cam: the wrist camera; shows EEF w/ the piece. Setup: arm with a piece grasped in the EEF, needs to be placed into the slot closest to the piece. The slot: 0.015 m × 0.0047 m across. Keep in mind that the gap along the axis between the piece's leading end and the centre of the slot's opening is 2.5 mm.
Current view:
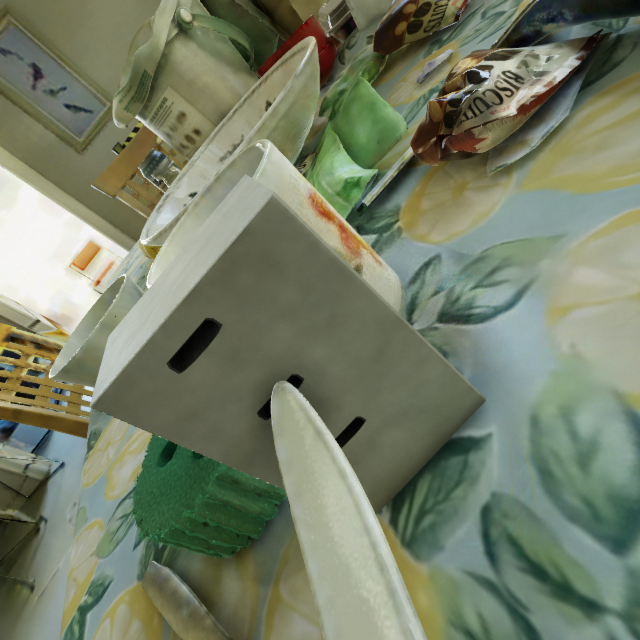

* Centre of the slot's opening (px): (280, 397)
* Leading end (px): (278, 383)
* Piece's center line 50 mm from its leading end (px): (352, 572)
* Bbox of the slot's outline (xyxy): [258, 376, 301, 418]
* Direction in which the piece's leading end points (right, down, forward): [-0.32, -0.45, 0.84]
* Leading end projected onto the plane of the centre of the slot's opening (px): (275, 378)

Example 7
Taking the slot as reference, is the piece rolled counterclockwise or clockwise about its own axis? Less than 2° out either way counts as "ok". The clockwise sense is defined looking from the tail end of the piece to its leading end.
Clockwise

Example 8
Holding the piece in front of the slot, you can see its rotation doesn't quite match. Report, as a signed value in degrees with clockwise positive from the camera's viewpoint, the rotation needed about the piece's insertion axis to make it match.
-5.6 degrees

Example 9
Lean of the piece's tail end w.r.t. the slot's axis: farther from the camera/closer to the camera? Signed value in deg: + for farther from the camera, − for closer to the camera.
1.3

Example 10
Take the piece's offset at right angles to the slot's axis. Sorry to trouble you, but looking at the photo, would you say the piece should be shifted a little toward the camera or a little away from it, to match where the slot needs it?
away

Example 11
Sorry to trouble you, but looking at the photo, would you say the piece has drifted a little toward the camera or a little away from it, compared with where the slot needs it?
toward
